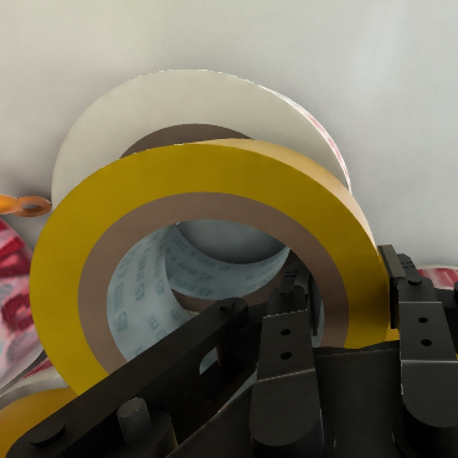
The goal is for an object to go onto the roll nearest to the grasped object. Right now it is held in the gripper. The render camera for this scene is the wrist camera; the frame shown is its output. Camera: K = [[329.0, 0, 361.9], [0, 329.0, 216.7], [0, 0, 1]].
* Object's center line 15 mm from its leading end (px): (239, 285)
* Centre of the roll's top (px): (209, 227)
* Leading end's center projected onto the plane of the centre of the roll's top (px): (249, 269)
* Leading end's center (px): (248, 271)
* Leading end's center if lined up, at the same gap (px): (207, 228)
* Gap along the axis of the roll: 2 mm
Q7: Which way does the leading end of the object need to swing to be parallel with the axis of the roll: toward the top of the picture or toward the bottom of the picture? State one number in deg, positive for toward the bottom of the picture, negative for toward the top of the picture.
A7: -1
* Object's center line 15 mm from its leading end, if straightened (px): (239, 285)
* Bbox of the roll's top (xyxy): [50, 68, 355, 348]
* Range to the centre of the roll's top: 17.3 cm
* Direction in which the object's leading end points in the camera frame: [-0.08, -0.27, 0.96]
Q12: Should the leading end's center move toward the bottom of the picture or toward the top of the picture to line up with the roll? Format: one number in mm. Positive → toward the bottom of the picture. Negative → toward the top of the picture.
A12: -23
